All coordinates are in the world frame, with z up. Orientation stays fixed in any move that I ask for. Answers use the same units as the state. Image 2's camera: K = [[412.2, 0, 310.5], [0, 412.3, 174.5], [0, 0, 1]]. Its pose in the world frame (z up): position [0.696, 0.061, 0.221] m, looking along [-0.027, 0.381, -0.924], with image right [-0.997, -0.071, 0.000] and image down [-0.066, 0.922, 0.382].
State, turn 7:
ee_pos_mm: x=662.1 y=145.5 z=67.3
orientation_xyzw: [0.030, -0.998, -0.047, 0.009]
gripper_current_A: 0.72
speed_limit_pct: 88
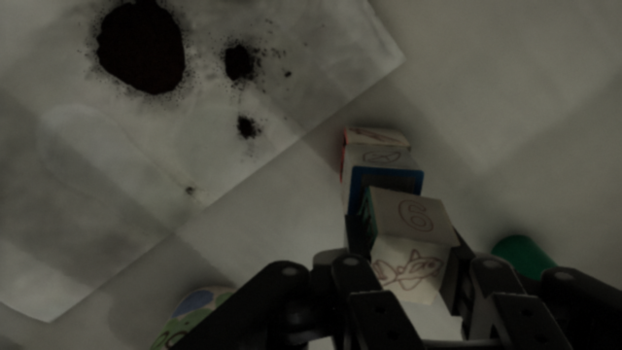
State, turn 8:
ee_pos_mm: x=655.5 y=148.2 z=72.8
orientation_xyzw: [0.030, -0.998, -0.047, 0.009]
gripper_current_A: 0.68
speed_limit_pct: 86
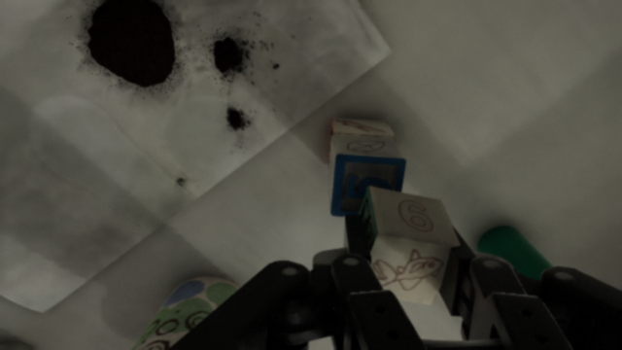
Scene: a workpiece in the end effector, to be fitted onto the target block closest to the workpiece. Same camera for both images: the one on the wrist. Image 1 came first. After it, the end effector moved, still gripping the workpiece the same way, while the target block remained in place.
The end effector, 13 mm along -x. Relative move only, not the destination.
x=-13.0 y=0.0 z=0.0
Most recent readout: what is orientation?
[0.030, -0.998, -0.047, 0.009]
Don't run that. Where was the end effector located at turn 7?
x=662.1 y=145.5 z=67.3
